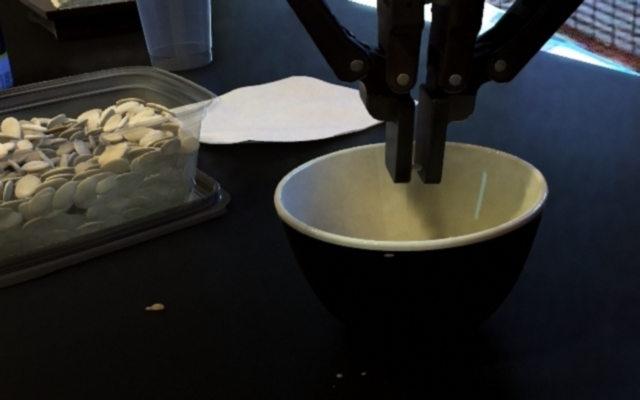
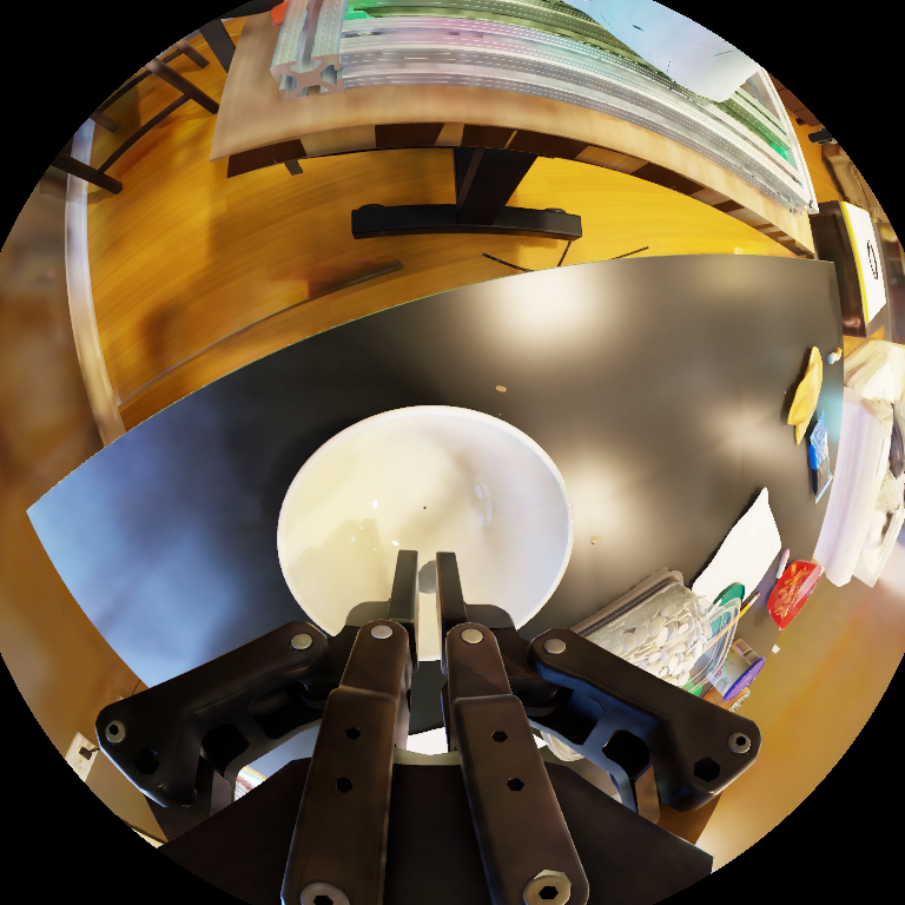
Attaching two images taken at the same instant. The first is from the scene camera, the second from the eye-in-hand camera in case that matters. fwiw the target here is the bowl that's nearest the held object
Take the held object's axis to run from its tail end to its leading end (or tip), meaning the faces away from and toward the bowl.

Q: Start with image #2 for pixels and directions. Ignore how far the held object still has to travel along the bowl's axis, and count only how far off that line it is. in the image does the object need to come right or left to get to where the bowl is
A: right
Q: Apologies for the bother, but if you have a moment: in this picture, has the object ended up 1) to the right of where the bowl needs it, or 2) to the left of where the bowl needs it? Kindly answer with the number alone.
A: 2
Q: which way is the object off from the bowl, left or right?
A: left
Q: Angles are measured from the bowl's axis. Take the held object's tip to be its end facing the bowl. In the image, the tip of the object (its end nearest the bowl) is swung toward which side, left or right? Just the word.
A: right
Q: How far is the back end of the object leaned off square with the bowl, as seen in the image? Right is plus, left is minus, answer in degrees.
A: -4.0°
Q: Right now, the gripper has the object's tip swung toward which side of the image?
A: Right
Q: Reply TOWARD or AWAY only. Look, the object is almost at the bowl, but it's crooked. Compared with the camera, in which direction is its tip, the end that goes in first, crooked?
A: TOWARD
